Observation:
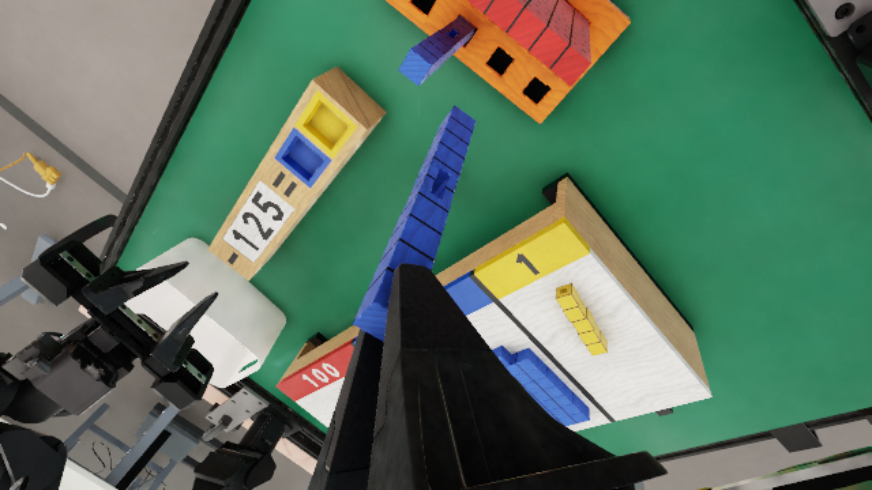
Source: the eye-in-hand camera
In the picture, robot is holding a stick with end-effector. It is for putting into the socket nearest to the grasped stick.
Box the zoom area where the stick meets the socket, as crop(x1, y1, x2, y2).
crop(360, 10, 570, 220)
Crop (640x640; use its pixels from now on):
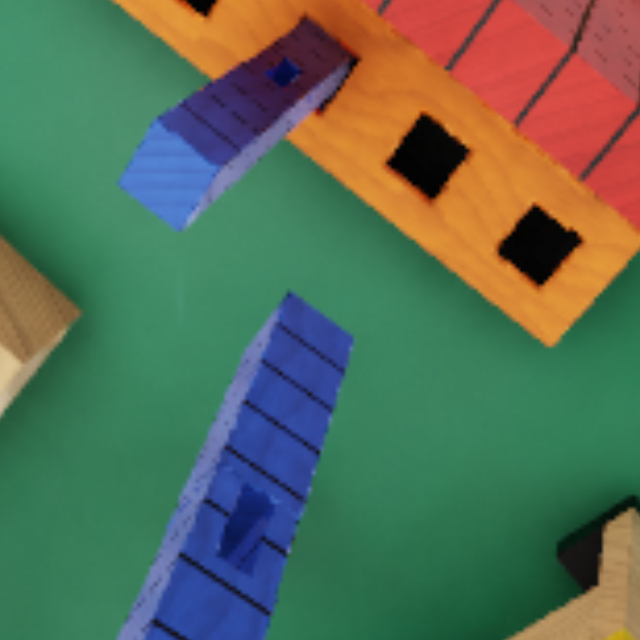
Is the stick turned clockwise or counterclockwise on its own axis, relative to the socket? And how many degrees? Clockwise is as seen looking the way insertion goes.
1 degree clockwise
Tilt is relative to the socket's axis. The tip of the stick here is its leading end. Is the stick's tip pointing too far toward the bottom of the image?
No
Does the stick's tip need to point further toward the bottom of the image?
Yes
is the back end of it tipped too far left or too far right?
right
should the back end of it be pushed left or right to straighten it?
left
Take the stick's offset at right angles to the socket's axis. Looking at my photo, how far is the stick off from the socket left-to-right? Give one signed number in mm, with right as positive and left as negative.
-1.7 mm
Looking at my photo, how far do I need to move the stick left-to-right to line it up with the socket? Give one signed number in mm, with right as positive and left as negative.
+1.7 mm
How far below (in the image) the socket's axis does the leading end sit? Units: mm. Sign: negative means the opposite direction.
2.2
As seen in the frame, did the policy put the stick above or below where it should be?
Below
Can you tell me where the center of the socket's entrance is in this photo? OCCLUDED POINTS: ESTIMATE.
[427, 157]
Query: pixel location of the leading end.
[299, 344]
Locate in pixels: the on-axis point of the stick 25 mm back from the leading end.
[275, 409]
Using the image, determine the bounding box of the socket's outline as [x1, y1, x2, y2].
[381, 108, 473, 205]
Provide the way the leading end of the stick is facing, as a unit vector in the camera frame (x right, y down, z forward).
[0.19, -0.63, 0.75]
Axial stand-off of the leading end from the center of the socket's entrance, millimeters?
Unclear when looking along the axis: roughly 117 to 155 mm. A side view would settle it.
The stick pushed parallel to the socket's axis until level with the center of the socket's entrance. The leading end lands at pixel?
[419, 166]
